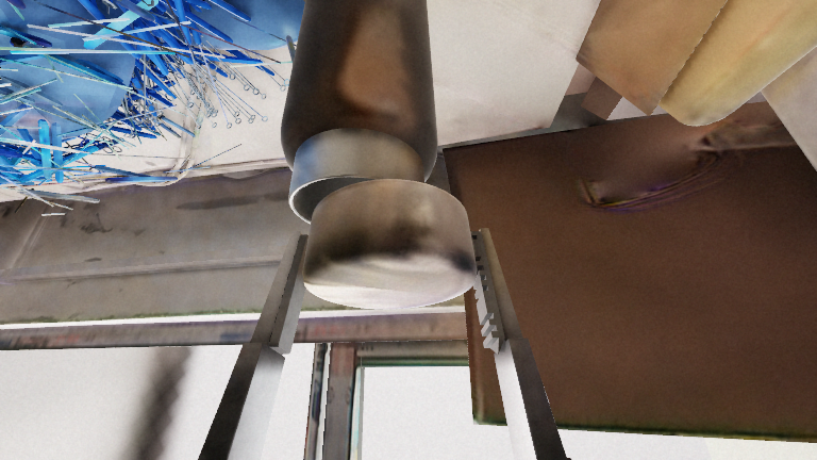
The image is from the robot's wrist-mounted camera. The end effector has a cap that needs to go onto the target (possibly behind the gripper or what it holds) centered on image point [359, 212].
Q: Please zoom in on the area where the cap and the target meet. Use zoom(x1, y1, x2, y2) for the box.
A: zoom(230, 100, 590, 460)
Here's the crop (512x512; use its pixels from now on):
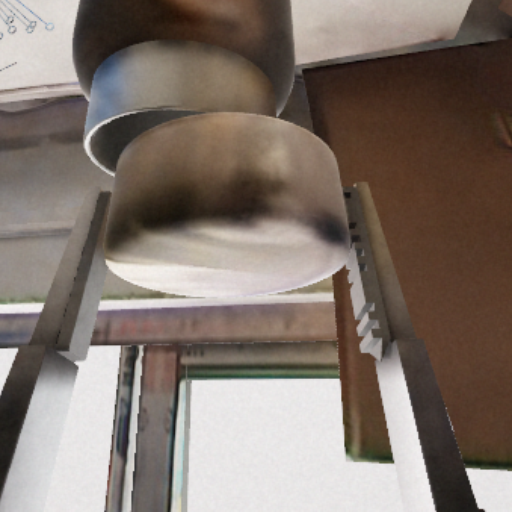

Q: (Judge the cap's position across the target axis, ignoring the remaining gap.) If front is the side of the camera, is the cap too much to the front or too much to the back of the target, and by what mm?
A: Too much to the back, 2 mm.

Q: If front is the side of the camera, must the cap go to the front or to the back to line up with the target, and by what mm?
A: To the front, 2 mm.

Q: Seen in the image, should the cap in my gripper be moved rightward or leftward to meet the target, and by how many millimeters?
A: Leftward, 14 mm

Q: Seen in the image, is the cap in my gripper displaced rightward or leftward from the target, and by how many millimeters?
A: Rightward, 14 mm
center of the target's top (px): x=184, y=159
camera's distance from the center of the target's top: 12.3 cm
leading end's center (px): x=229, y=184
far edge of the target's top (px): x=187, y=193
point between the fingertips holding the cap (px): x=229, y=199

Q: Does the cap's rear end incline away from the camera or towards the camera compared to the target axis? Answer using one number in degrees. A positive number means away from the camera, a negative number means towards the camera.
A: -8.4
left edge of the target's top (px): x=85, y=156
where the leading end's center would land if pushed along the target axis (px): x=229, y=163
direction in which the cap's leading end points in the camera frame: [-0.04, -0.86, 0.51]
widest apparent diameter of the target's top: 195 px
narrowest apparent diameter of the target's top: 86 px
